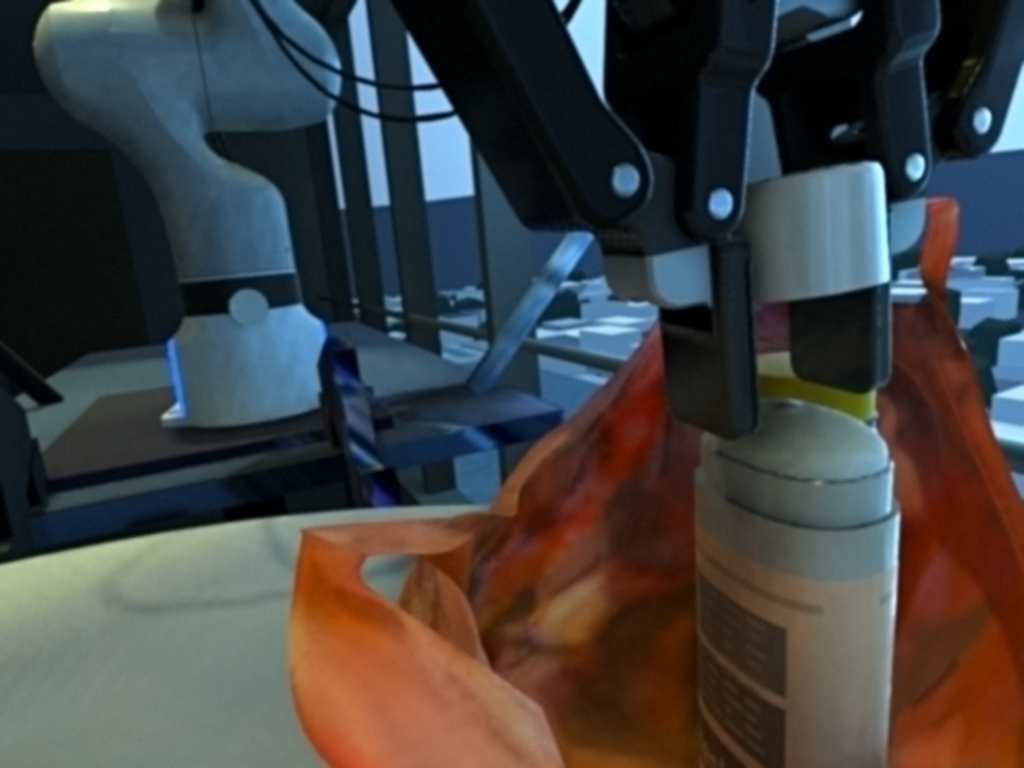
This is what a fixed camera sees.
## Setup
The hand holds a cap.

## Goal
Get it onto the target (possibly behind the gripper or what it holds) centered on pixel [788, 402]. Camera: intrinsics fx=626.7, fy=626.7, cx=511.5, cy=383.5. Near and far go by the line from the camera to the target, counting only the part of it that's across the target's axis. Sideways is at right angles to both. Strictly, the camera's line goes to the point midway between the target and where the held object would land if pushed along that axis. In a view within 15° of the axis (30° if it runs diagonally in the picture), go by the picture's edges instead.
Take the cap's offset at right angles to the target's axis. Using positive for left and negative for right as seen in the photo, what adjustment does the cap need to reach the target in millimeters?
-3.7 mm
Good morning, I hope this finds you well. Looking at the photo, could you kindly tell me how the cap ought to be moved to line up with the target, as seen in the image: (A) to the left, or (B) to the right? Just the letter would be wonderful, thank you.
B
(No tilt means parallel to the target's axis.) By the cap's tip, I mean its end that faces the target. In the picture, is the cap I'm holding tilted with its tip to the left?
No
